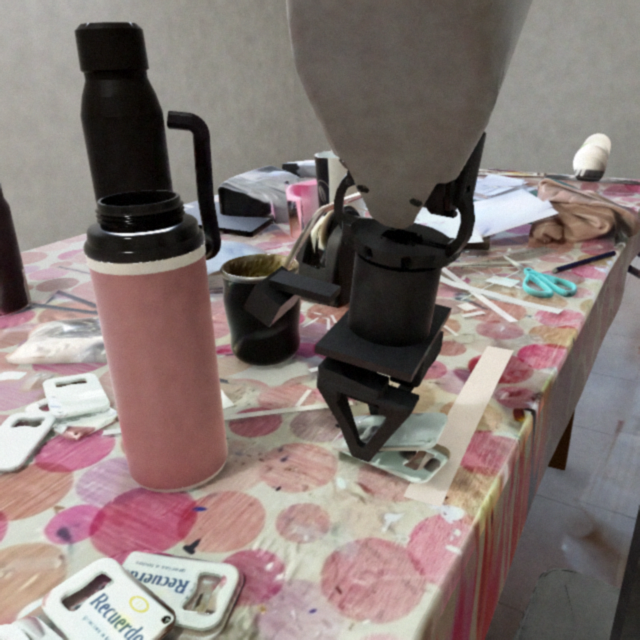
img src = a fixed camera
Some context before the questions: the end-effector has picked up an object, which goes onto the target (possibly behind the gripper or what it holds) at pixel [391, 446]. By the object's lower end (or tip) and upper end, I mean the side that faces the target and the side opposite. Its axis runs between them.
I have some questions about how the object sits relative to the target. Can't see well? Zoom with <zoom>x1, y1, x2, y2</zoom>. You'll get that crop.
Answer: <zoom>280, 330, 480, 530</zoom>
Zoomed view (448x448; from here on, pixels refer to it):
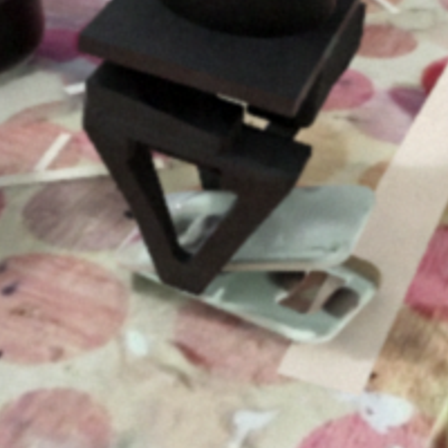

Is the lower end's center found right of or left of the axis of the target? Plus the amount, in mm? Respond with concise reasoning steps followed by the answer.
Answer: Lower end at (245, 233), target at (250, 261)
Gap along the axis ≈ 15.0 mm
Pushed straight on, it lands at (245, 270)
Its miss has a component of 5.0 px left
Scale that way ≈ 2.91 px/mm
Offset = 5.0 / 2.91 = 1.7 mm
Answer: Left, 1.7 mm

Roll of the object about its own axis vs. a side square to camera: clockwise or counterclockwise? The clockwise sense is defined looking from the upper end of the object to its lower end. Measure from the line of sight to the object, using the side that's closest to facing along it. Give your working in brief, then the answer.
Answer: Across its lower end, its midline runs from (137, 236) to (365, 230)
Square to the camera, that would run from (126, 264) to (366, 201)
So it's rolled about 27° clockwise
Answer: Clockwise

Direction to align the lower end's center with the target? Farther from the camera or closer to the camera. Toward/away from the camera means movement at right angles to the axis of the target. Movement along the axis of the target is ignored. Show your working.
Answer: Lower end at (245, 233), target at (250, 261)
Gap along the axis ≈ 15.0 mm
Pushed straight on, it lands at (245, 270)
Its miss has a component of 9.0 px closer to the camera
Scale that way ≈ 1.71 px/mm
Offset = 9.0 / 1.71 = 5.3 mm
Answer: Farther

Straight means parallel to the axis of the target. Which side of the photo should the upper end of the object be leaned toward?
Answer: The right.

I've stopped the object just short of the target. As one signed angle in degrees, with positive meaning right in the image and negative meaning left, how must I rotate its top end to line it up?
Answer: 15°

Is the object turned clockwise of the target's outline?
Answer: No.

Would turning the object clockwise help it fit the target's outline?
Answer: Yes.

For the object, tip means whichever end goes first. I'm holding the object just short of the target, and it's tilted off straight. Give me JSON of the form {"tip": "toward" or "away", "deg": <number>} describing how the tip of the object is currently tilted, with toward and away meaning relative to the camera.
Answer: {"tip": "toward", "deg": 6}

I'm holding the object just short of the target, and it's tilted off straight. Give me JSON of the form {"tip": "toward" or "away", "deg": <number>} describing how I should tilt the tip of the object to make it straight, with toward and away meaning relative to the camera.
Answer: {"tip": "away", "deg": 6}

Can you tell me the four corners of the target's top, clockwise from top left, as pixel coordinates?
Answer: (111, 254), (190, 191), (393, 268), (322, 344)

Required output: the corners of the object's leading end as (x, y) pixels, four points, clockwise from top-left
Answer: (163, 201), (383, 193), (344, 271), (108, 273)

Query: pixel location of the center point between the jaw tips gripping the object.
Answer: (203, 242)

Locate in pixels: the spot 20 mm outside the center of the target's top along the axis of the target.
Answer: (251, 212)

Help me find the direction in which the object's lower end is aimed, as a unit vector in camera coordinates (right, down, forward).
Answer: [0.27, 0.93, 0.26]
